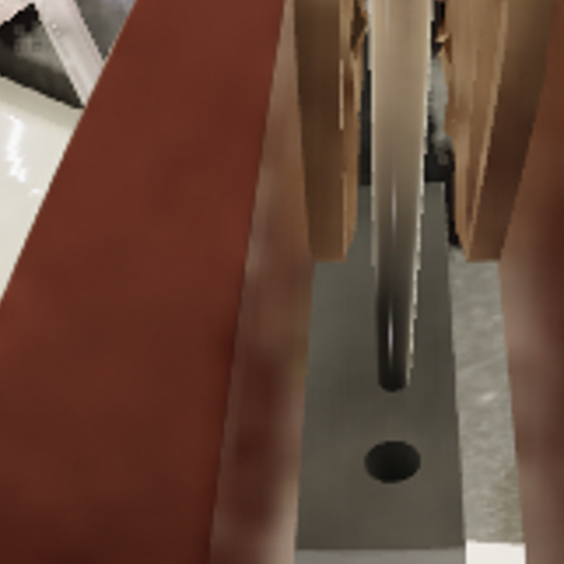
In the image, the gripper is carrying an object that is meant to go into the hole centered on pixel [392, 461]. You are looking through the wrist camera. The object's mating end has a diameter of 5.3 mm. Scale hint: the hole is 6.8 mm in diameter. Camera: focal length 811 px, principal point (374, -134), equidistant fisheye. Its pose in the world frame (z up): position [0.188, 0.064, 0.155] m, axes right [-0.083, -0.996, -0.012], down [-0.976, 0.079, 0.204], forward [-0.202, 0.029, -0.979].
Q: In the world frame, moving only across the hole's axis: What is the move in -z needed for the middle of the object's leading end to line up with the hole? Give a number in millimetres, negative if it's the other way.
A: -9.2
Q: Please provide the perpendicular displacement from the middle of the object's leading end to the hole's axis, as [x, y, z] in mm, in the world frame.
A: [0.0, 0.4, 9.2]
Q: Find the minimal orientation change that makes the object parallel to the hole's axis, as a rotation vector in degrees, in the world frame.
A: [0, 2, 5]
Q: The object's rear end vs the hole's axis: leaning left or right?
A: right
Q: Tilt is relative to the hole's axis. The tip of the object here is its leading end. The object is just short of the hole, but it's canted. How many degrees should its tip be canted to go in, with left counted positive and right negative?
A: -5°
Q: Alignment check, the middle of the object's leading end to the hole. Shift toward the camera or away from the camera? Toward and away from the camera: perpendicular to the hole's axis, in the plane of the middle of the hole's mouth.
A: toward
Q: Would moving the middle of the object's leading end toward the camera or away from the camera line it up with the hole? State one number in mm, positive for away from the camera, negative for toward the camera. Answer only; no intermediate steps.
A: -9.1
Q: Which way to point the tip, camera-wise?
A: Toward the camera.
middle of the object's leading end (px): (392, 386)
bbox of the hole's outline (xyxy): [364, 441, 420, 482]
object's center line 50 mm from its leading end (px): (400, 48)
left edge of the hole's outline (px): (364, 464)
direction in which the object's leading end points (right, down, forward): [0.00, 0.97, 0.25]
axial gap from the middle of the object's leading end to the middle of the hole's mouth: 4.7 mm
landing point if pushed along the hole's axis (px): (395, 408)
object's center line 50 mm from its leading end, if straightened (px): (355, 40)
